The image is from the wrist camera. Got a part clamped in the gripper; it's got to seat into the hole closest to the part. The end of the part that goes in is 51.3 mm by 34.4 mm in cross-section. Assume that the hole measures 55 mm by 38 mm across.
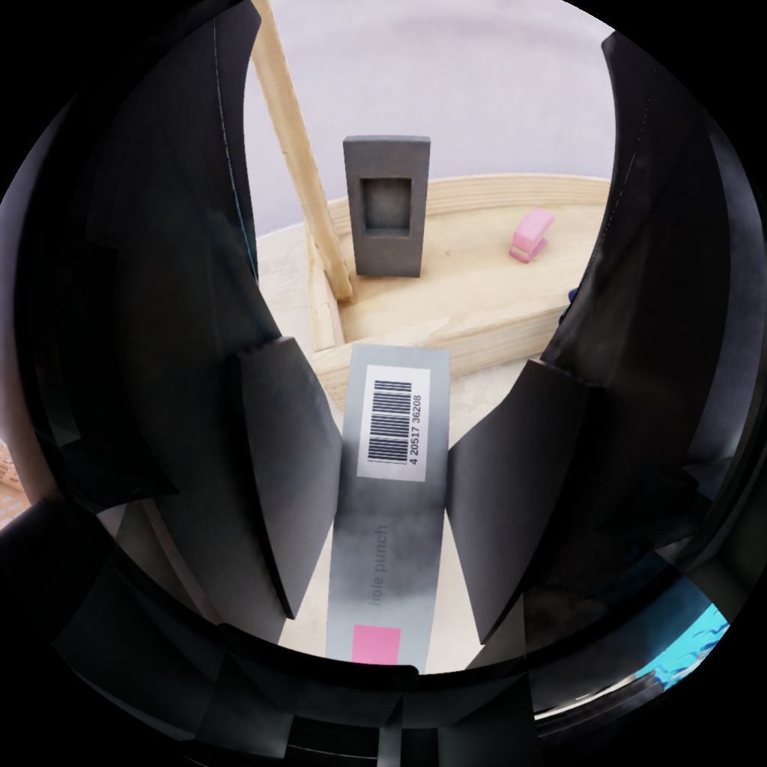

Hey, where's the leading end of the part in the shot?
[398, 372]

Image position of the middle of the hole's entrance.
[385, 208]

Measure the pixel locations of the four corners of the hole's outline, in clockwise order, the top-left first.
[359, 177], [411, 178], [409, 237], [363, 236]

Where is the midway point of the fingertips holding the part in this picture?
[395, 435]

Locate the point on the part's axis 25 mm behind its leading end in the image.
[393, 430]

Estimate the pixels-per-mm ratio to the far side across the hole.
1.1

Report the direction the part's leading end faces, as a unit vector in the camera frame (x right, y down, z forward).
[0.09, -0.94, 0.33]

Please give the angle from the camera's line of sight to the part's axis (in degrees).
68

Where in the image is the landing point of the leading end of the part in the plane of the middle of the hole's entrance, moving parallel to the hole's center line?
[408, 209]

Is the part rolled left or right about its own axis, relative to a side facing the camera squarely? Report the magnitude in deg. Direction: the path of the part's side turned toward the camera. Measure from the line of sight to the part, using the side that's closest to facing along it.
1° right

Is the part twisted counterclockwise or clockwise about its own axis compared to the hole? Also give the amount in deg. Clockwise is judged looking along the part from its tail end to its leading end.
2° clockwise

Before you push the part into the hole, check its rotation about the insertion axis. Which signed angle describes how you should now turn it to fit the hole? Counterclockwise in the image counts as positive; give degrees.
+2°

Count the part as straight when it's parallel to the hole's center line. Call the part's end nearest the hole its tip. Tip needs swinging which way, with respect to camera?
Away from the camera.

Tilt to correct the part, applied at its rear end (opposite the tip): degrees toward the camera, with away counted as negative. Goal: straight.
9°
